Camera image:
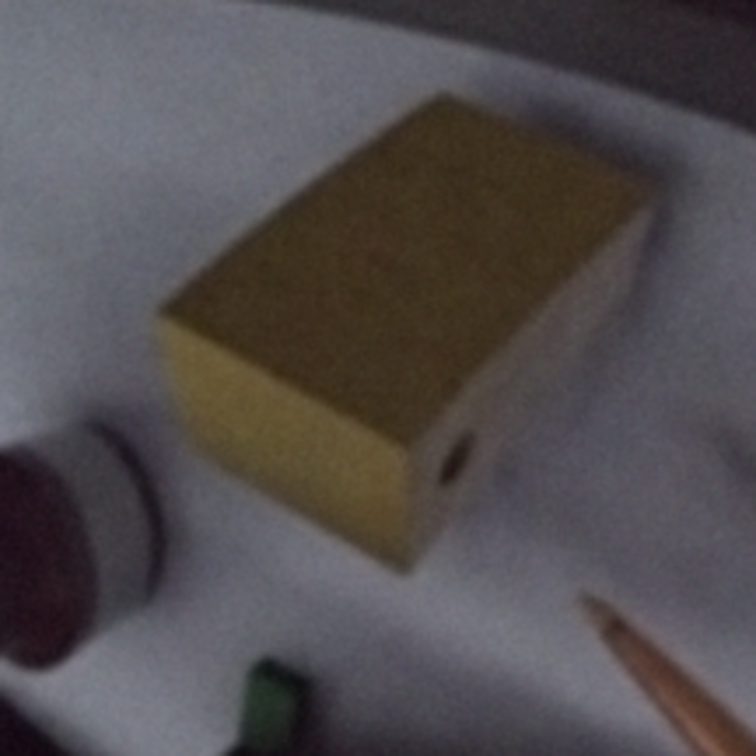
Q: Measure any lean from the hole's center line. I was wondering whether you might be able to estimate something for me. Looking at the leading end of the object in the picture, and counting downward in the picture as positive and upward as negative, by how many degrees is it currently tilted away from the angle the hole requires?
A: -16.4°
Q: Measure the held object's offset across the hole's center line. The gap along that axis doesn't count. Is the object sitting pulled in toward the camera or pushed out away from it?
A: Pushed out away from the camera, 6.7 mm.
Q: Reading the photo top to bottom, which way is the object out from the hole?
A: Toward the bottom
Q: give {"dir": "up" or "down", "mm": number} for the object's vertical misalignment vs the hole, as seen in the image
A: {"dir": "down", "mm": 7.6}
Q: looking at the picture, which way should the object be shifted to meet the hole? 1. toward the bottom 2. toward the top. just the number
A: 2
